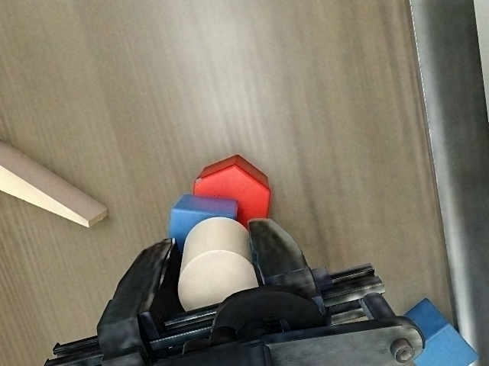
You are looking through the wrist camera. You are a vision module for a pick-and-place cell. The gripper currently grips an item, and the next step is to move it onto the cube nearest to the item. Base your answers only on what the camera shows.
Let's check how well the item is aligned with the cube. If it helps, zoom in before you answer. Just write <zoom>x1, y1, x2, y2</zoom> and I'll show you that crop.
<zoom>100, 150, 300, 350</zoom>
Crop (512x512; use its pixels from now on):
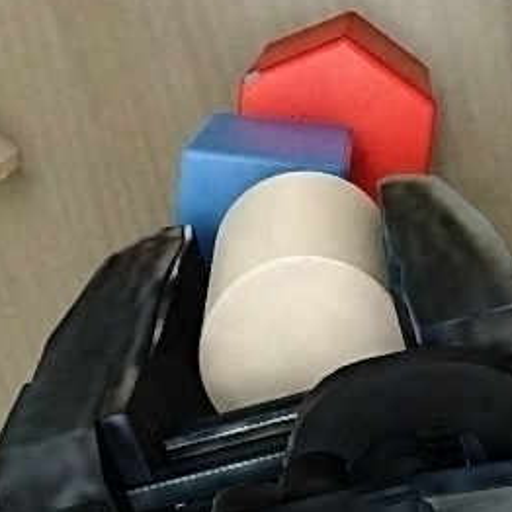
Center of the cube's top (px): x=254, y=244
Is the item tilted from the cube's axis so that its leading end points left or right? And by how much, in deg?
Left, 7°
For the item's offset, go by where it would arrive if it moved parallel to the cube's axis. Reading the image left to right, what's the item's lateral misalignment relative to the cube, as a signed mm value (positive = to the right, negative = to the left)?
+8.1 mm
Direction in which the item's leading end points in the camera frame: [-0.06, -0.31, 0.95]
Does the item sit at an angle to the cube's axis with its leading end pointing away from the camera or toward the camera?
Toward
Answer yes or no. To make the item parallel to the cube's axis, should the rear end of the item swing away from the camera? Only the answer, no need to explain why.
No
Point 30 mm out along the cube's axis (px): x=224, y=321
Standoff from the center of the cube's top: 3.3 mm
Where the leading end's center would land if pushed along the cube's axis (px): x=304, y=246
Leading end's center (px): x=302, y=254
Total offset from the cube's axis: 8.4 mm
